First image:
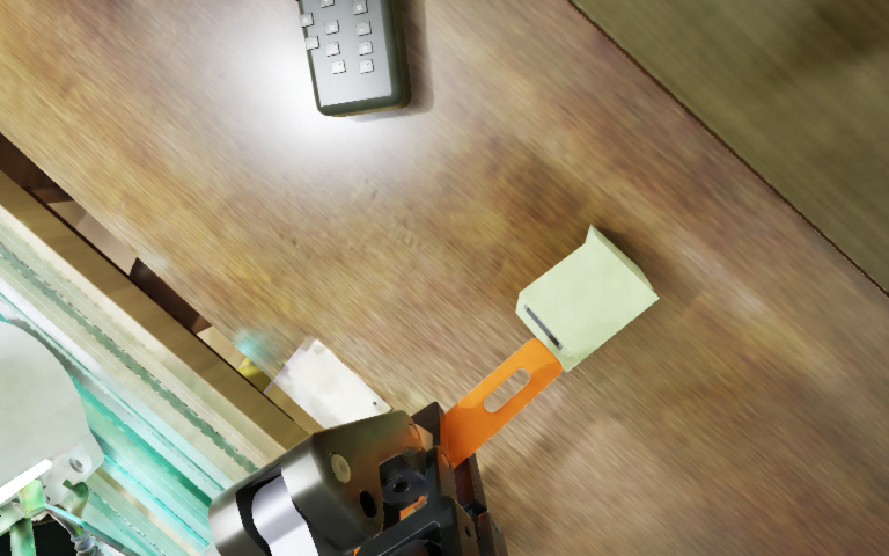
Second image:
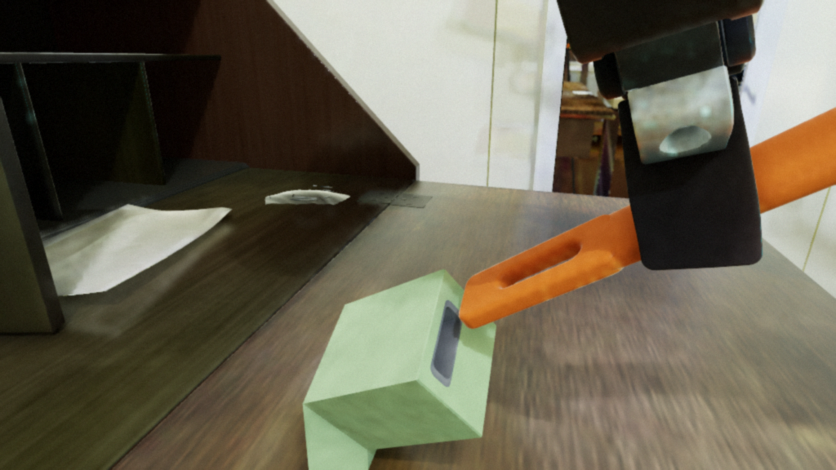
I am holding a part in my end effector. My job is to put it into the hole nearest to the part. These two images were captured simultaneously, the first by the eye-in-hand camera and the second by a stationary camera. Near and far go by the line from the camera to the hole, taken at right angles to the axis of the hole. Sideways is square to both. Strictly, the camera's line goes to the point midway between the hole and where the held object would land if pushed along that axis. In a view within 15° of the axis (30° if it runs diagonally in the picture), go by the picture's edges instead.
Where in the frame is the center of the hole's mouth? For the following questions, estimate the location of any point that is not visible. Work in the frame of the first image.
[542, 326]

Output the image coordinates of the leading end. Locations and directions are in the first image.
[549, 351]

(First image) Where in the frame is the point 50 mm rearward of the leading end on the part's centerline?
[468, 425]

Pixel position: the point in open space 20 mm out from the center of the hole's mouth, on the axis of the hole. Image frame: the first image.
[509, 351]

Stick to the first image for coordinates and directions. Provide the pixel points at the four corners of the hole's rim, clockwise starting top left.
[527, 306], [559, 343], [557, 347], [526, 311]

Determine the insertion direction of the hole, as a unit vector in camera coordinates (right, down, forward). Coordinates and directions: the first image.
[0.80, -0.58, 0.14]

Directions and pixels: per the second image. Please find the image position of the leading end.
[466, 304]

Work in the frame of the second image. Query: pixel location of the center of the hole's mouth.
[447, 341]

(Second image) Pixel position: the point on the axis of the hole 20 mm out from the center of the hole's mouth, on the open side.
[505, 326]

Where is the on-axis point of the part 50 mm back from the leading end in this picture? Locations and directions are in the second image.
[620, 236]

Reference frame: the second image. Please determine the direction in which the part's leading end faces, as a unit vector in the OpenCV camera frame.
[-0.73, 0.42, 0.53]

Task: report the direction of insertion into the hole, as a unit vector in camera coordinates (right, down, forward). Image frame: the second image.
[-0.77, 0.33, 0.55]

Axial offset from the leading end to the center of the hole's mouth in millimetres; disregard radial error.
5.6 mm

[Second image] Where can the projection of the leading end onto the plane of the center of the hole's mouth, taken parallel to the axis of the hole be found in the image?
[451, 308]

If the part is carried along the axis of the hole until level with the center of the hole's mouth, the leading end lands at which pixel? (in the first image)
[559, 344]

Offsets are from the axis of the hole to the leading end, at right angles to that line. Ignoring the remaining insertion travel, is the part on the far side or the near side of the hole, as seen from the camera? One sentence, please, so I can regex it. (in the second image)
It is on the far side.

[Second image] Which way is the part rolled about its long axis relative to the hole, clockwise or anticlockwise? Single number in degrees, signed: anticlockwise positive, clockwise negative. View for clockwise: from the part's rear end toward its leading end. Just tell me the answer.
-6.1

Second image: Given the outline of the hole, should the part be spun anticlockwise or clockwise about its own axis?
anticlockwise

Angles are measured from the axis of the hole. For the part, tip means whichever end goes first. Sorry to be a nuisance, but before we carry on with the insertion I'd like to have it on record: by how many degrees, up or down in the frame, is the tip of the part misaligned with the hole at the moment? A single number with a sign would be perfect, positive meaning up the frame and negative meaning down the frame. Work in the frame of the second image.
-5.9°

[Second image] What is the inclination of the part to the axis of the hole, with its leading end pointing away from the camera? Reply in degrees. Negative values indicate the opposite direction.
0.4

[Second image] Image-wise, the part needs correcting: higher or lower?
Lower

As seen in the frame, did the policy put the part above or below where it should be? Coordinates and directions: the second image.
Above
